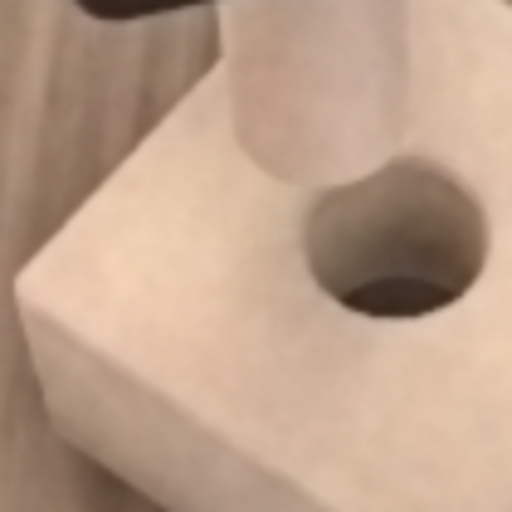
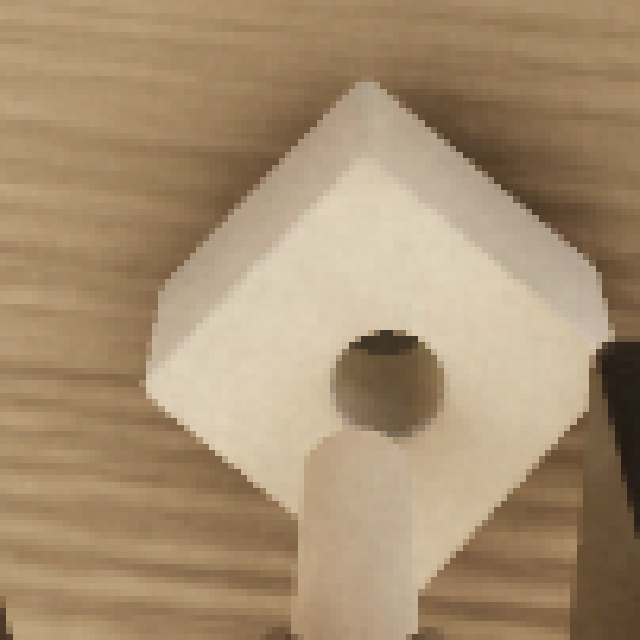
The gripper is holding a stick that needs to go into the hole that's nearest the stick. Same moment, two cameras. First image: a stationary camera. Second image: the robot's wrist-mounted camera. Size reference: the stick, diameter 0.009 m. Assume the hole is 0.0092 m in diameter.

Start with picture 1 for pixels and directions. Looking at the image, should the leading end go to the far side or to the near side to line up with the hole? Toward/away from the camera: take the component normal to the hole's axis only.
Near side
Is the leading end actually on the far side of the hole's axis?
Yes
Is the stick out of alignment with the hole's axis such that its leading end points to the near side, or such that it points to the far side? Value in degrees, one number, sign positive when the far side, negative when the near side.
-1
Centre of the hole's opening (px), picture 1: (395, 232)
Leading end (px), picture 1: (321, 115)
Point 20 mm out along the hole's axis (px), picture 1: (384, 10)
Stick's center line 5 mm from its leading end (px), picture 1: (317, 58)
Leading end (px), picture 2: (357, 477)
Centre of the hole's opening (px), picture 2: (388, 386)
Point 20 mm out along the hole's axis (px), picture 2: (393, 537)
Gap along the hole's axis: 7.5 mm
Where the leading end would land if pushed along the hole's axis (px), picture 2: (357, 423)
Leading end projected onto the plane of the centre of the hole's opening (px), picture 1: (328, 193)
